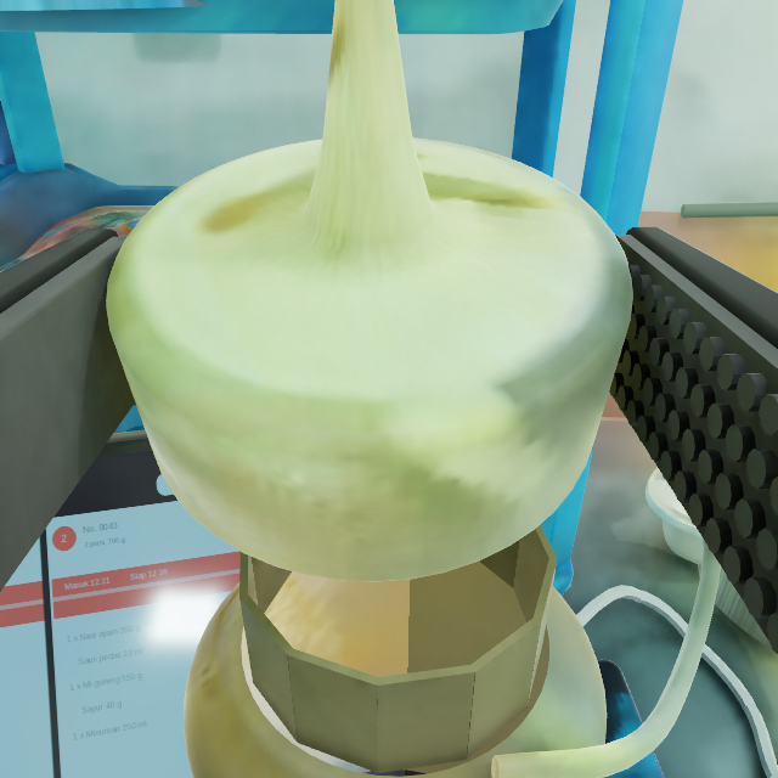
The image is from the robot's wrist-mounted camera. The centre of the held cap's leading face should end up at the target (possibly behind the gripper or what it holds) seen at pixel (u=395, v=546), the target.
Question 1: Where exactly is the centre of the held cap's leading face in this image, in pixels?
(373, 393)
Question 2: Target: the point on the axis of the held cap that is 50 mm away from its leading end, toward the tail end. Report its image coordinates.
(365, 42)
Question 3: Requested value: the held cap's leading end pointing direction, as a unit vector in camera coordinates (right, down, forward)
[0.00, 0.71, 0.70]
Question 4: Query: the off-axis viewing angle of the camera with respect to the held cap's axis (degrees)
45°
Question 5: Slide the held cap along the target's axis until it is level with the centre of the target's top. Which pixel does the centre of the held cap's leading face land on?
(375, 570)
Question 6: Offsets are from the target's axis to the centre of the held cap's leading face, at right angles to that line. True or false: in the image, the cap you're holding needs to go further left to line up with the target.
False
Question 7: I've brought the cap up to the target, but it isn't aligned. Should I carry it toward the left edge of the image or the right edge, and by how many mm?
The right edge, 3.6 mm
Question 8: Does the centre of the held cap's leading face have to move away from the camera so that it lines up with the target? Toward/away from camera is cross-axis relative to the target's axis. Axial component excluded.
yes
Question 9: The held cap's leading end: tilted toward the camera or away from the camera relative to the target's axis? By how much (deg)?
away, 13°
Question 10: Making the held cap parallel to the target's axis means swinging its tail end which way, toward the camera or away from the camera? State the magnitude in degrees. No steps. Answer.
away, 13°
